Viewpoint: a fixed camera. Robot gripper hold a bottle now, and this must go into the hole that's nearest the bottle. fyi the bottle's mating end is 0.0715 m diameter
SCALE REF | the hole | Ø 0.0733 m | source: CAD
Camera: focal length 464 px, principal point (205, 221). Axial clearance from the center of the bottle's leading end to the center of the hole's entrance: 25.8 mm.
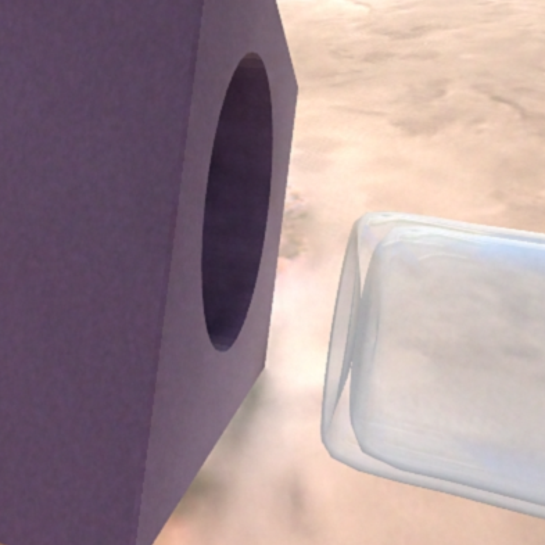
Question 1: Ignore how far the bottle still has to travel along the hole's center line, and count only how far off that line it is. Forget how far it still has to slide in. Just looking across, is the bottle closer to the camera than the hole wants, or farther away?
farther away
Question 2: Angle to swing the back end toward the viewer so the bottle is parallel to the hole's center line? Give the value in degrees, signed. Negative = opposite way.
3
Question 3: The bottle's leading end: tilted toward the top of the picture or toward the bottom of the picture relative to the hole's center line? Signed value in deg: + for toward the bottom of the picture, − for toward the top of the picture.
-2
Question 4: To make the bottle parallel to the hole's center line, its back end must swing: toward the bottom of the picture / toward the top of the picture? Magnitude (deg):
2° up
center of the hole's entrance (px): (246, 205)
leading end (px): (337, 326)
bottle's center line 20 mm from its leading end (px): (410, 341)
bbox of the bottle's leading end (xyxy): [319, 216, 358, 447]
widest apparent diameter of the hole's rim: 302 px
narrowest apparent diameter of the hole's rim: 64 px
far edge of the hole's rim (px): (266, 221)
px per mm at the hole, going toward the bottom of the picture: 3.9
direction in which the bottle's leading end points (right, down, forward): [-0.96, -0.16, 0.24]
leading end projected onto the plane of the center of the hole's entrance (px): (250, 312)
